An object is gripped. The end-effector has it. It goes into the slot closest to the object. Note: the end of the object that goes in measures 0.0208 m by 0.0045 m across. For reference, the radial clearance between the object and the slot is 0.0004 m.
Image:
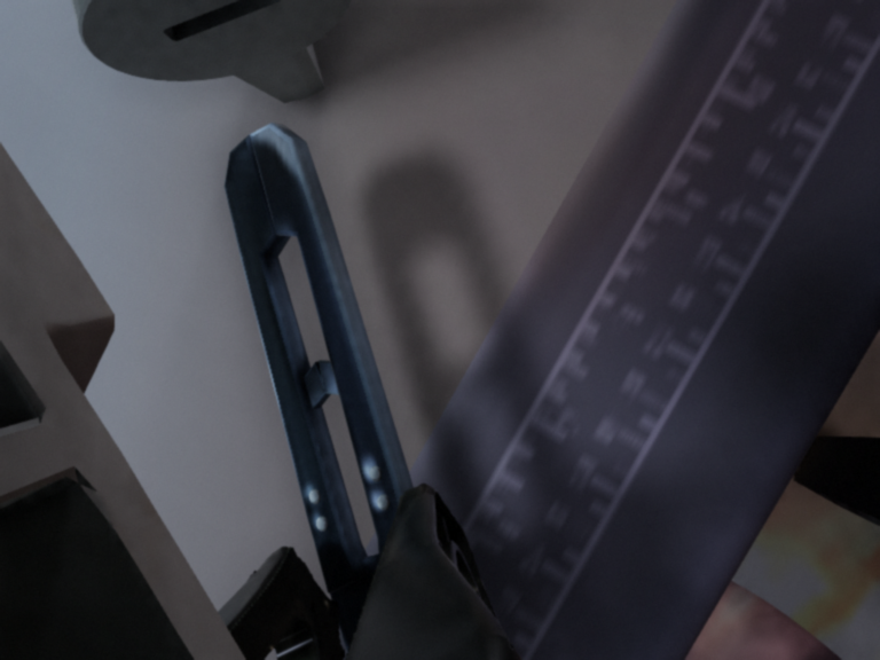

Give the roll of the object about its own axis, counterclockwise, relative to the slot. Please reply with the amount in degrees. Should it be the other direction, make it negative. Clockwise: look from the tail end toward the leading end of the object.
26.6
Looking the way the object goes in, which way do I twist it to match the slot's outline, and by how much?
Clockwise, 26.6°
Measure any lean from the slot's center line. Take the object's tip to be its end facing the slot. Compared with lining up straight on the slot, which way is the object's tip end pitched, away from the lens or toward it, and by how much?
Away from the lens, 1.8°
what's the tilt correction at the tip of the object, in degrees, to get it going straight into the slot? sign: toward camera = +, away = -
+1.8°
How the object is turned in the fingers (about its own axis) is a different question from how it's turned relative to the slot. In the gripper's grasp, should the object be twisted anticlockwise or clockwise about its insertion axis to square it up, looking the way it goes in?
Clockwise
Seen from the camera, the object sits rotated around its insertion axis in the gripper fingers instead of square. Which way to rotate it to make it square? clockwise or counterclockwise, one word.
clockwise
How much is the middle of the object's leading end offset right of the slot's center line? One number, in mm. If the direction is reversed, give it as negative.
0.2
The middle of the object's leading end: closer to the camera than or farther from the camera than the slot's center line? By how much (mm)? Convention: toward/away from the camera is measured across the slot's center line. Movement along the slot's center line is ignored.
farther, 14.6 mm
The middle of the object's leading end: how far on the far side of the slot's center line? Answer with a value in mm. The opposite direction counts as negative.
14.6
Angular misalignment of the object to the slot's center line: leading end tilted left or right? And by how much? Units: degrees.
left, 0.5°
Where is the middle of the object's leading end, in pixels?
[256, 135]
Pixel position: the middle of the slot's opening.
[222, 15]
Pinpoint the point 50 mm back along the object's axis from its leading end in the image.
[326, 385]
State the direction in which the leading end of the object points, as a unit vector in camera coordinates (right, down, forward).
[-0.29, -0.94, 0.19]
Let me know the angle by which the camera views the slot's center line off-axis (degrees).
61.4°
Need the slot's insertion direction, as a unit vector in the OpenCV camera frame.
[-0.28, -0.95, 0.16]
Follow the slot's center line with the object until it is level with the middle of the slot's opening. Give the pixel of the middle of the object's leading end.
[233, 52]
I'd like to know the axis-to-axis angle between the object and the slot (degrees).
1.9°
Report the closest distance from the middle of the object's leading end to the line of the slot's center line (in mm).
14.6 mm
